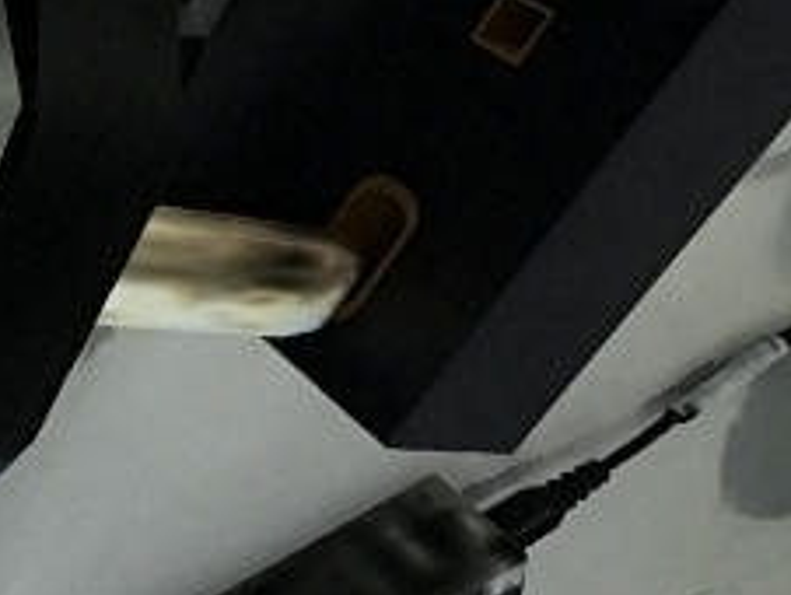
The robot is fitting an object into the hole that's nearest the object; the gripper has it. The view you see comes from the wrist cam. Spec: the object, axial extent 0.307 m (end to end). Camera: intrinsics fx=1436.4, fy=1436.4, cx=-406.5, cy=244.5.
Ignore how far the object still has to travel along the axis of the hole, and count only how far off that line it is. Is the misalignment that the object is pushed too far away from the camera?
Yes
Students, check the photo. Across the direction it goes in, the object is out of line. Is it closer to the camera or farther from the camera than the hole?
Farther
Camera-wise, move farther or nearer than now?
Nearer
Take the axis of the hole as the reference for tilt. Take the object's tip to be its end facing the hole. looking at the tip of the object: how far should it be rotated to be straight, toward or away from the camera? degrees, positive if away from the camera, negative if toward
-3°
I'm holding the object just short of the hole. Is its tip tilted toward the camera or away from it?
Away from the camera.
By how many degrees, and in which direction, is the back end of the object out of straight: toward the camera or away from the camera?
3°, toward the camera
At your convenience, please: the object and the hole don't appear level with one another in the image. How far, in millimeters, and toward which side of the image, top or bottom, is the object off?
Toward the bottom, 7 mm
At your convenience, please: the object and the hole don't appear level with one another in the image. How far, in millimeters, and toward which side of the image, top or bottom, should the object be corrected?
Toward the top, 7 mm
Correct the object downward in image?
No
